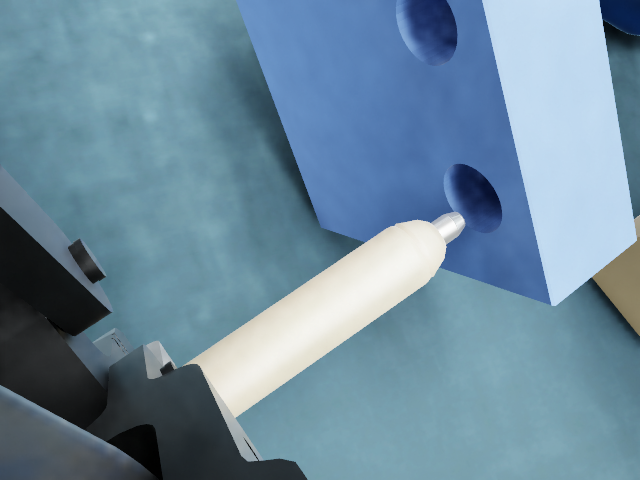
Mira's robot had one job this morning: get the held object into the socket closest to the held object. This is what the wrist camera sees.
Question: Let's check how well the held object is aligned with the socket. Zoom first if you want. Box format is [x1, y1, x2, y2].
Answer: [290, 50, 630, 390]
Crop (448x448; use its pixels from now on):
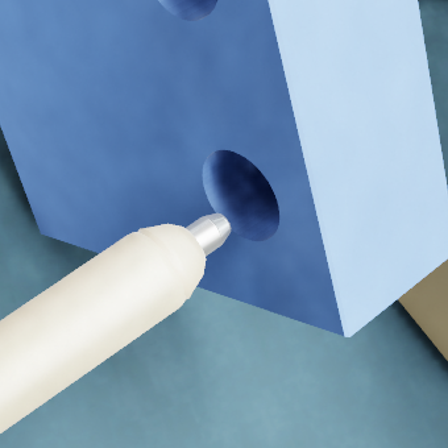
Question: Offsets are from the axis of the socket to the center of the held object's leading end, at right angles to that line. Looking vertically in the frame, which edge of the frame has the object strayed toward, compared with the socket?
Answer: The bottom edge
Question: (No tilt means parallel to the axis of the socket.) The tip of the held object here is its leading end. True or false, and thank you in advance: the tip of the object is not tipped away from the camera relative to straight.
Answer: True
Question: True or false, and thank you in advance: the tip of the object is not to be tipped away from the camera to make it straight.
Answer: False
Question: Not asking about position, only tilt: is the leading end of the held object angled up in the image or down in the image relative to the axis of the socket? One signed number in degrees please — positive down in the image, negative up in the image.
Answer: -1
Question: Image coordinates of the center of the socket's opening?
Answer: (239,196)
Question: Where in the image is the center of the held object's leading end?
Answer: (225,221)
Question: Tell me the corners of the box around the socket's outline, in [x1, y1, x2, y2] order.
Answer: [202, 149, 279, 241]
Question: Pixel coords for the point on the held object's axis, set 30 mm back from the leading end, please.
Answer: (57,336)
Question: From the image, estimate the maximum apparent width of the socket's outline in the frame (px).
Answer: 103 px
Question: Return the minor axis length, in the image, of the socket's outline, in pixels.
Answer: 61 px
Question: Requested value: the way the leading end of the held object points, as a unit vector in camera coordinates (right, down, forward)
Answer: [0.82, -0.54, 0.19]
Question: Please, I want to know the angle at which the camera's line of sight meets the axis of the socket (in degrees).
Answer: 55°
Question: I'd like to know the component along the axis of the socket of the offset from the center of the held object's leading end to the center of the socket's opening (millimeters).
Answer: 4.7 mm
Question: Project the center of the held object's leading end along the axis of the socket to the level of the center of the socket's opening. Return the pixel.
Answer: (247,206)
